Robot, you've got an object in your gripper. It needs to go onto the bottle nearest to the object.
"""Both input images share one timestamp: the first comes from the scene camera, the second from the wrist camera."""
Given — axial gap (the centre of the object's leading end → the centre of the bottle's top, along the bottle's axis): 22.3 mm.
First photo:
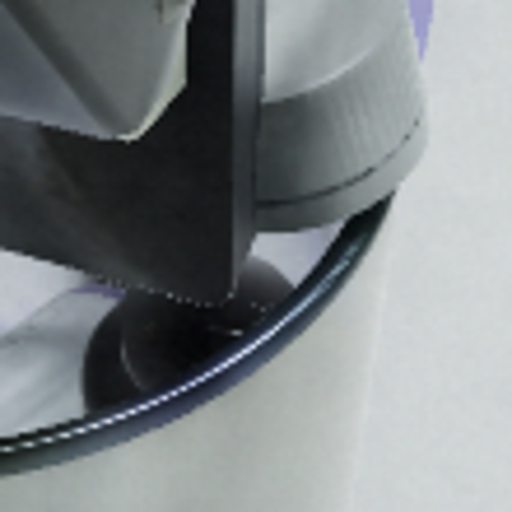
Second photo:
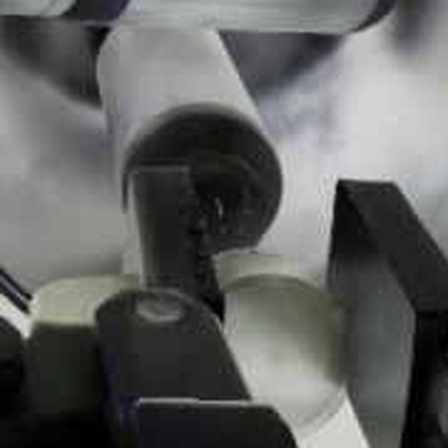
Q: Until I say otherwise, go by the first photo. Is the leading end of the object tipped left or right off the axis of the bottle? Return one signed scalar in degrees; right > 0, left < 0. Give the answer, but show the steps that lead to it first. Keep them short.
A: Leading end at (293, 139)
10 mm back along its center line: (267, 45)
If it were straight, that would be at (301, 48)
The difference has a component of 33.7 px left
At about 13.39 px/mm, that's 33.7 / 13.39 = 2.5 mm
Its back end leans asin(2.5 / 10) = 14° that way, so its leading end points right
Answer: 14
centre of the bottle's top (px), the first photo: (211, 313)
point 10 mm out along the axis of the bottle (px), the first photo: (214, 239)
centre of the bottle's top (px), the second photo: (211, 216)
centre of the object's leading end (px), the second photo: (249, 331)
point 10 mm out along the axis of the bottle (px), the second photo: (222, 248)
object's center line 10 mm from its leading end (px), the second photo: (262, 352)
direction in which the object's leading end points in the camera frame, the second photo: [0.02, -0.09, 1.00]
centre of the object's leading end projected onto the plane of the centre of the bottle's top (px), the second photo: (222, 252)
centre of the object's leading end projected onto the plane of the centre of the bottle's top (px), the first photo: (278, 313)
